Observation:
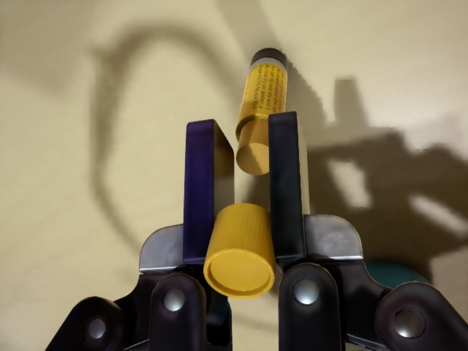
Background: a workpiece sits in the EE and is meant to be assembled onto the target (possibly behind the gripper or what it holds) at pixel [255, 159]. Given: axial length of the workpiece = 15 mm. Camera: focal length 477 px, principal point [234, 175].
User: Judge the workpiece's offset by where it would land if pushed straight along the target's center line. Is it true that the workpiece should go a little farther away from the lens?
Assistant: Yes
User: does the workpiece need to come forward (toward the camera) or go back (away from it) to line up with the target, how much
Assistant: back, 2 mm
